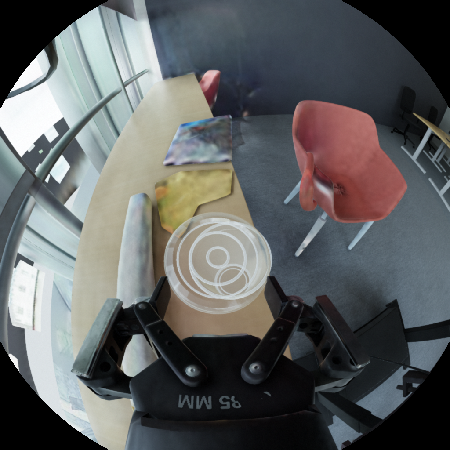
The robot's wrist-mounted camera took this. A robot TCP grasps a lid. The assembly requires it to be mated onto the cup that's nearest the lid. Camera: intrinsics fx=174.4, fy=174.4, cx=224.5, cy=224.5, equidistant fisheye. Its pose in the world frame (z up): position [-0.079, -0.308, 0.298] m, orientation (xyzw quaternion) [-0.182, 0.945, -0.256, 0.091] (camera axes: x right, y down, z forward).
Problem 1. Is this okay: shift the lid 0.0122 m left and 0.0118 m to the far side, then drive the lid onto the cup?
Not yet. That move goes the wrong way. Tilt the lid's top 9° left and 3° to the far side, pivoting on its bottom. Move the lid 0.0122 m right and 0.0118 m to the far side. Then slide it straight on.
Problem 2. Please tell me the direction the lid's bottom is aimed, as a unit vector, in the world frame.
[0.16, 0.05, -0.99]
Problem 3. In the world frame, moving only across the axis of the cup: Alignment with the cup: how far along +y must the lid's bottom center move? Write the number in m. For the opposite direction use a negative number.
-0.0167
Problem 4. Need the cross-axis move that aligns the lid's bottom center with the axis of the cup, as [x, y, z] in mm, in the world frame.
[-3.1, -16.7, 0.0]
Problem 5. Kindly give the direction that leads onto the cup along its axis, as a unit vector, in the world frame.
[0.00, 0.00, -1.00]
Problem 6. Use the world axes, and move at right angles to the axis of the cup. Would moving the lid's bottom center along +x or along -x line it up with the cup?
-x
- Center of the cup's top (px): (229, 257)
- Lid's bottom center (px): (217, 260)
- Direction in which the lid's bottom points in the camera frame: [-0.09, 0.50, 0.86]
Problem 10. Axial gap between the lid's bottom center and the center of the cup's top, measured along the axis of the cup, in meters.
Can't tell exactly at this size: probably 0.0280 to 0.0480 m. A closer look would settle it.
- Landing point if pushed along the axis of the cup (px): (220, 269)
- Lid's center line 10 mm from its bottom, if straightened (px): (216, 256)
